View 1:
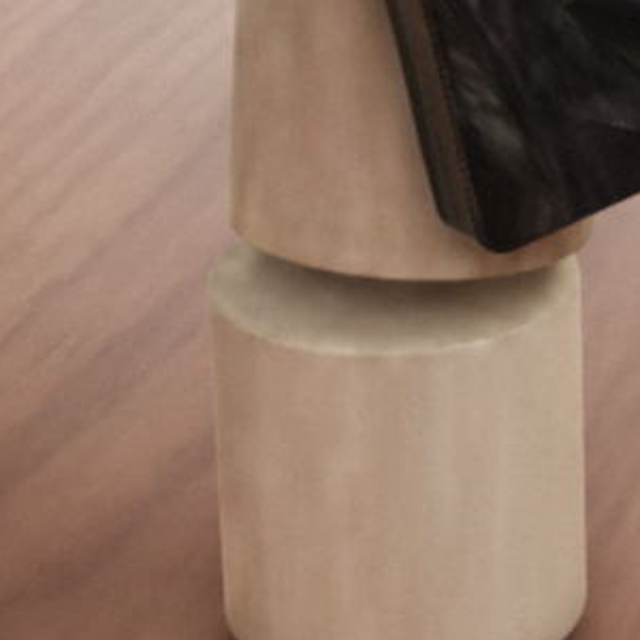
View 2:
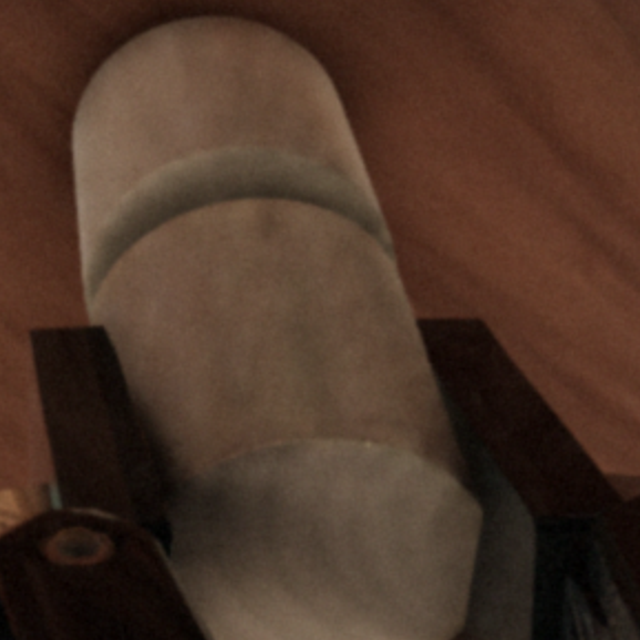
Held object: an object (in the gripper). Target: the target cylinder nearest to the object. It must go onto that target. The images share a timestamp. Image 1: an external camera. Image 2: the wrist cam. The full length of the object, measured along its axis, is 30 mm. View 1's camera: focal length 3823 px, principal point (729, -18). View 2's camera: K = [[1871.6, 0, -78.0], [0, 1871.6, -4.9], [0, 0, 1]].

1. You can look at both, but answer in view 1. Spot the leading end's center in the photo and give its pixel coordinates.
(410, 220)

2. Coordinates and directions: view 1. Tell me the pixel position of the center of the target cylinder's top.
(394, 270)

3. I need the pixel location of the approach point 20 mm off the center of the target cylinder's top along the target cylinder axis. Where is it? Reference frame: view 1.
(386, 29)

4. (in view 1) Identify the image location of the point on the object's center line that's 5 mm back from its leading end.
(413, 159)

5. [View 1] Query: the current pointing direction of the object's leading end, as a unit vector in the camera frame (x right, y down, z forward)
[-0.06, 0.97, 0.25]

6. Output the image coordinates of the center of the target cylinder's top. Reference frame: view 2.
(240, 285)

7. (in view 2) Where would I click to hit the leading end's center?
(245, 323)

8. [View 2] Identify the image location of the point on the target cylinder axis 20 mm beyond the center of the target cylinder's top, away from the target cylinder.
(269, 417)

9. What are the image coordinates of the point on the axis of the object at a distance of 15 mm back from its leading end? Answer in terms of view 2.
(276, 439)

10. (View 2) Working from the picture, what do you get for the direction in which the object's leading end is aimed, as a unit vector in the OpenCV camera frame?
[-0.02, -0.49, 0.87]

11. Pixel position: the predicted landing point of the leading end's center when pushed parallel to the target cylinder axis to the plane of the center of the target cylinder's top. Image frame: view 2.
(240, 300)

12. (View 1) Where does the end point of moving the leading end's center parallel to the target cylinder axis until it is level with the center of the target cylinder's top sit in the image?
(412, 265)

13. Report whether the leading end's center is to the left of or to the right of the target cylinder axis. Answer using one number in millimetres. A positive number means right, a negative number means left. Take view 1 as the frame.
1.4

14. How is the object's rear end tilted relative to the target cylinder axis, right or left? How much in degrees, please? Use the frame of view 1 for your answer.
4° right

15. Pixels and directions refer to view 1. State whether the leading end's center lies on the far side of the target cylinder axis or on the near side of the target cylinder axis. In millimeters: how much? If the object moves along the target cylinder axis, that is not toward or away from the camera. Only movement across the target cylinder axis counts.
0.8 mm to the far side

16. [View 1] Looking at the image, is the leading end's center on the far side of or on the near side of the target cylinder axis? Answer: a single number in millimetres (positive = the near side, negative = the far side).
-0.8

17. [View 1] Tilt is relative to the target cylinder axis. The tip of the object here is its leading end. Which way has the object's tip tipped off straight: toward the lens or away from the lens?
Toward the lens, by 5°.

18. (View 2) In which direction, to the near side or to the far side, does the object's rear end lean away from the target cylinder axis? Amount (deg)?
6° to the far side

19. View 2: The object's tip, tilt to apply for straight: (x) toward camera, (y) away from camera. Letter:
y
